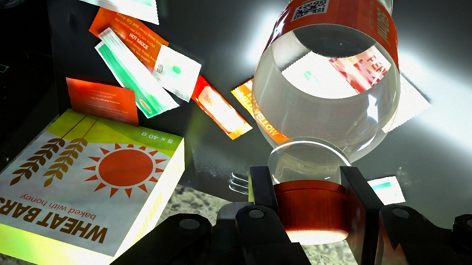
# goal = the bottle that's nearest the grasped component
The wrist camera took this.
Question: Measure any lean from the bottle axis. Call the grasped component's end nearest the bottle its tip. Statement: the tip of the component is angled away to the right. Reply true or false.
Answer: false

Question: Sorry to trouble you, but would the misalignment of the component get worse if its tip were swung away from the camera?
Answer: No
